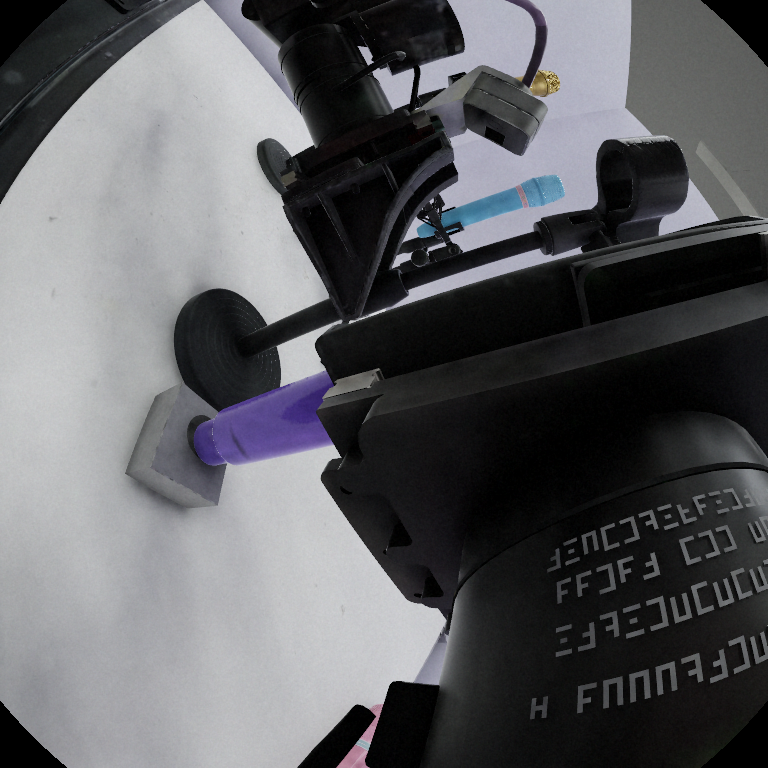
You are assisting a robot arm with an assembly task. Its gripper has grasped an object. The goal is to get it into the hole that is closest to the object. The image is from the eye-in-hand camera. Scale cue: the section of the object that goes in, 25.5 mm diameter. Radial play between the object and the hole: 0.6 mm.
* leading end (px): (209, 443)
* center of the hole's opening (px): (204, 437)
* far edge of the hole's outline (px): (220, 433)
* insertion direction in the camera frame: [-0.91, 0.28, 0.30]
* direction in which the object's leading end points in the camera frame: [-0.91, 0.28, 0.30]
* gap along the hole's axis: 4.3 mm
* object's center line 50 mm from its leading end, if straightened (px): (274, 425)
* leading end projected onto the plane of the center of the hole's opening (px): (205, 445)
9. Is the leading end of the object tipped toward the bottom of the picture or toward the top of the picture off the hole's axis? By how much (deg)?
0°
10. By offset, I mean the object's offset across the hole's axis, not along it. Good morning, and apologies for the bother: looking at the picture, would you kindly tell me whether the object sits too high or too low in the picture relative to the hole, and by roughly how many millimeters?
Too low, by 4.2 mm
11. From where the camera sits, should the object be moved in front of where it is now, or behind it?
behind
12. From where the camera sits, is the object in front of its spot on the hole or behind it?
in front
